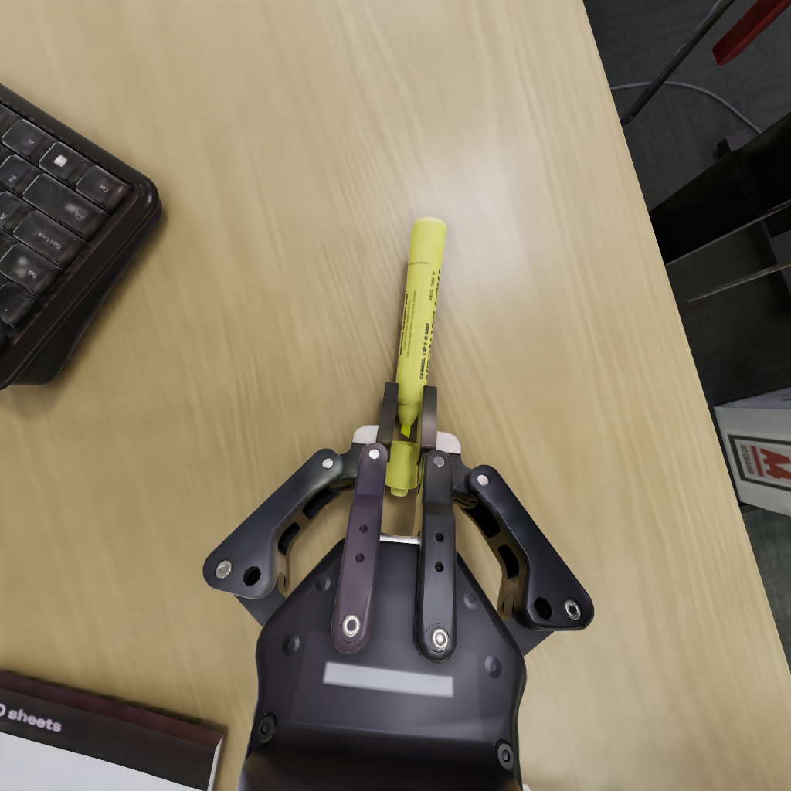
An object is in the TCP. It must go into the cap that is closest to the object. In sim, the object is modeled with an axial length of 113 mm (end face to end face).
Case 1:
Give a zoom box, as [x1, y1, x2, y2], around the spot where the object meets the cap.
[380, 380, 480, 480]
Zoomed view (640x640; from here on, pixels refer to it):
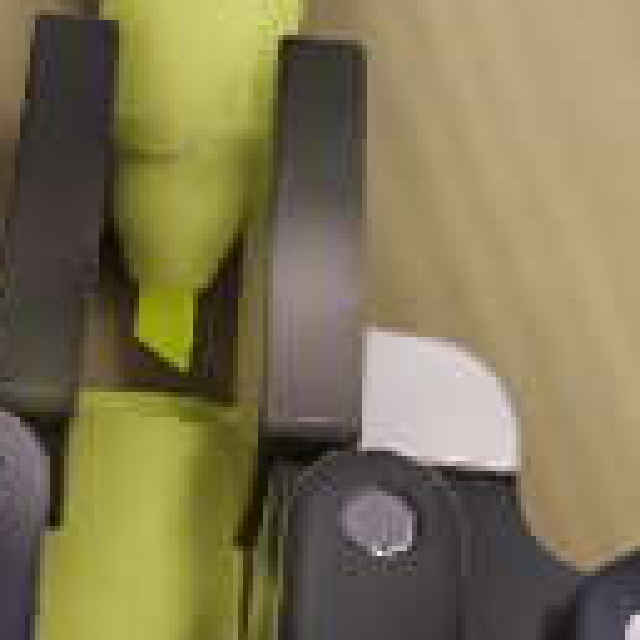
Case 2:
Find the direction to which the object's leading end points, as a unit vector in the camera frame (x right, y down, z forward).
[-0.11, 0.99, 0.12]
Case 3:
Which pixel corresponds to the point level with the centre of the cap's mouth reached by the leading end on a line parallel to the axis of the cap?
(166, 400)
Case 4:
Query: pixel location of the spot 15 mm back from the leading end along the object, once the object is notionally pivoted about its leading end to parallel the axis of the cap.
(189, 196)
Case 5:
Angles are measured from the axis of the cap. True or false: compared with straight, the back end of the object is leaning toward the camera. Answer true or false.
true
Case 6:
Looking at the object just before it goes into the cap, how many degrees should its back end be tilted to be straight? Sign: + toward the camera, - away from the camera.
-8°
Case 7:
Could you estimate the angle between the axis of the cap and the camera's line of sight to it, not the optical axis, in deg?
81°
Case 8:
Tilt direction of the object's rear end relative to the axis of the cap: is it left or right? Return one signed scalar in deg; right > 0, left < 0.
0
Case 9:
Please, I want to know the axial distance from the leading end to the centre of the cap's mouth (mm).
3.0 mm
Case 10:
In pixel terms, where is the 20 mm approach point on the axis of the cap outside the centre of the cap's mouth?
(185, 173)
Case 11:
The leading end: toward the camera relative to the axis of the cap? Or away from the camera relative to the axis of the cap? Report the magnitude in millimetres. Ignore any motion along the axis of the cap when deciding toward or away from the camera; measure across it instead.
Hard to tell from this view: probably between 3.0 mm toward and 9.0 mm away. I'd look again from closer, or from another side.
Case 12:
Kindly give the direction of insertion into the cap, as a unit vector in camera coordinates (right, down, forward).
[-0.12, 0.99, -0.01]
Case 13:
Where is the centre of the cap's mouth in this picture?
(158, 405)
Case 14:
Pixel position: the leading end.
(170, 366)
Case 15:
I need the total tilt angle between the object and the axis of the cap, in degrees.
8°
